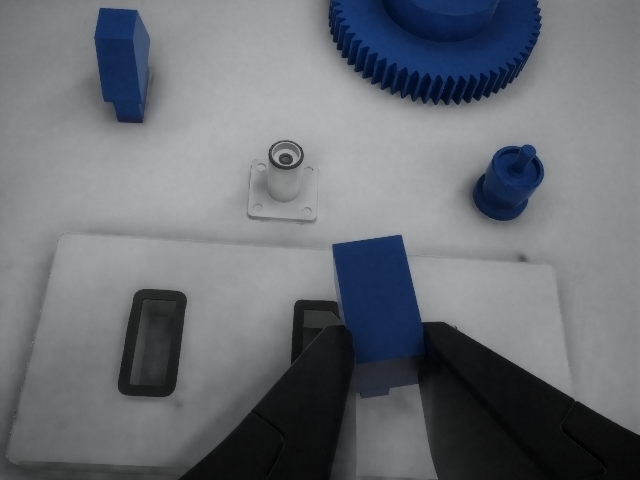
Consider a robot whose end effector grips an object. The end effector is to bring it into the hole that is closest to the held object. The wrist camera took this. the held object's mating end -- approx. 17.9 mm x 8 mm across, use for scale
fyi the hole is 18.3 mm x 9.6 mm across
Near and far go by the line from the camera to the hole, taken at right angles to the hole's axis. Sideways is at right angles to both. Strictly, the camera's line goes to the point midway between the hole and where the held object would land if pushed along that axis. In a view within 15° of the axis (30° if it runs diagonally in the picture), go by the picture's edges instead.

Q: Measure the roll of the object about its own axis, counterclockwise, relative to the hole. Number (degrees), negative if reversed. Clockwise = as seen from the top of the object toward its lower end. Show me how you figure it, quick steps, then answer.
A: Across its lower end, its midline runs from (353, 354) to (393, 348)
Matched to the hole, that would run from (353, 351) to (393, 351)
So it's rolled about 8° counterclockwise
Answer: 8
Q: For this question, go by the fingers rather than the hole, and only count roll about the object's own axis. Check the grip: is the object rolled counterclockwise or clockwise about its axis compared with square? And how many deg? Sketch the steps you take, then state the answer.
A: Across its lower end, its midline runs from (353, 354) to (393, 348)
Square in the fingers, that would run from (353, 352) to (393, 350)
So it's rolled about 6° counterclockwise
Answer: Counterclockwise, 6°
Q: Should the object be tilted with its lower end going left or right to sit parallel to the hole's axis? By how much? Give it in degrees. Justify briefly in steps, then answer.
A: Lower end at (373, 351)
20 mm back along its center line: (377, 313)
If it were straight, that would be at (391, 313)
The difference has a component of 14.0 px left
At about 5.92 px/mm, that's 14.0 / 5.92 = 2.4 mm
Its top leans asin(2.4 / 20) = 7° that way, so its lower end points right
Answer: Left, 7°
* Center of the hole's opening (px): (324, 349)
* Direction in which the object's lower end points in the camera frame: [0.04, 0.47, 0.88]
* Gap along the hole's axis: 13.3 mm
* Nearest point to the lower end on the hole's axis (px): (331, 328)
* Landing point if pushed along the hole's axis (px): (363, 371)
